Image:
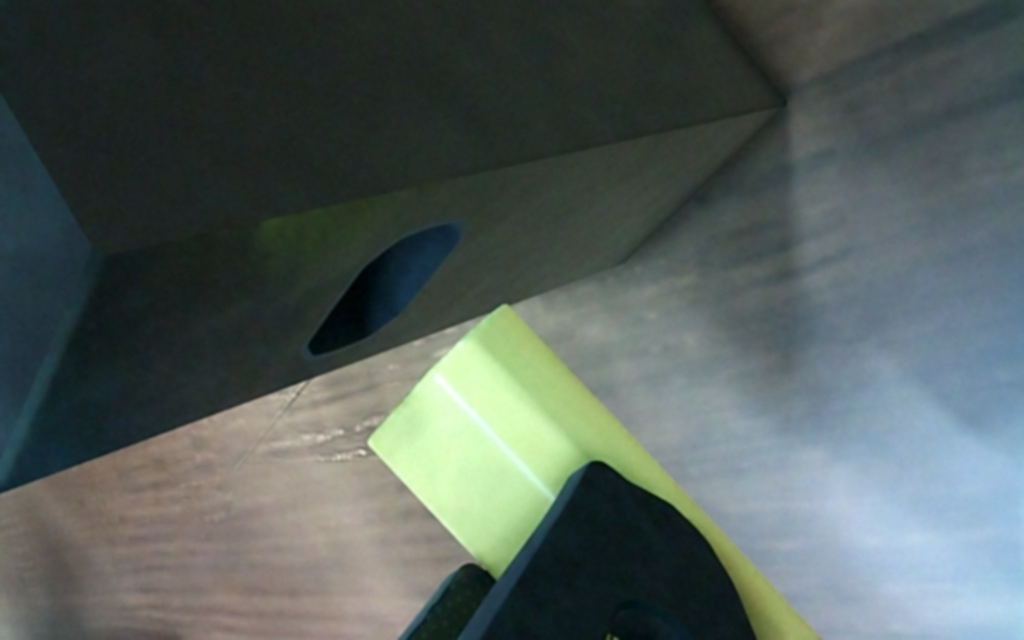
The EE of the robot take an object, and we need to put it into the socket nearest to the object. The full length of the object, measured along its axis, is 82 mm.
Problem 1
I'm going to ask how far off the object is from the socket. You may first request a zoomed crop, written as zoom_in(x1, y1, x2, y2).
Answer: zoom_in(80, 40, 620, 580)
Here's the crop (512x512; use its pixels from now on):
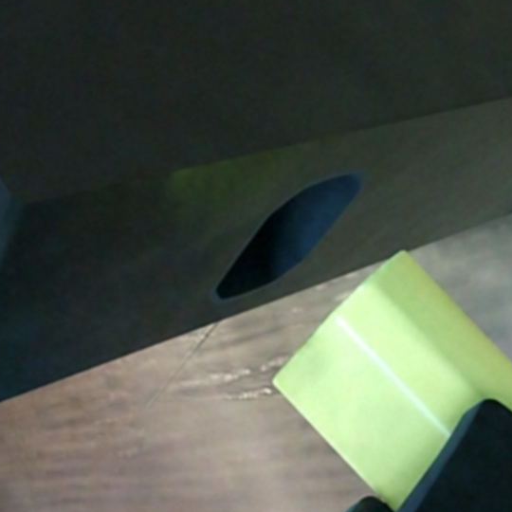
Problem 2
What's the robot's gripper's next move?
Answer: Tilt the object's tail end 10° left and 8° toward the camera, pivoting on its leading end. Shift the object 0.93 cm away from the camera. Then guide it straight in.
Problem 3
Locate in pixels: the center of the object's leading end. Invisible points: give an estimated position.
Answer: [335, 317]
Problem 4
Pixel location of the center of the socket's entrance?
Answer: [287, 239]
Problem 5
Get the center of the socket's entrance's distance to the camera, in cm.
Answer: 12.7 cm
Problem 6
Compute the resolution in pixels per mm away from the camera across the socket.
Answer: 2.4
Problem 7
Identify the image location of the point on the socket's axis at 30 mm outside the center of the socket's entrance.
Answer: [418, 435]
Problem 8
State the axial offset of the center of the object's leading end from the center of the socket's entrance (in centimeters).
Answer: 1.41 cm
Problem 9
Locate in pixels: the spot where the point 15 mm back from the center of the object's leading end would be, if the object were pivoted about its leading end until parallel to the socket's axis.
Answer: [407, 426]
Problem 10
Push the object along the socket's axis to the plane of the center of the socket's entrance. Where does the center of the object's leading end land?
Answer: [271, 220]
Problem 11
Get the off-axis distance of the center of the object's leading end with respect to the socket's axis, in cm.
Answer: 0.93 cm
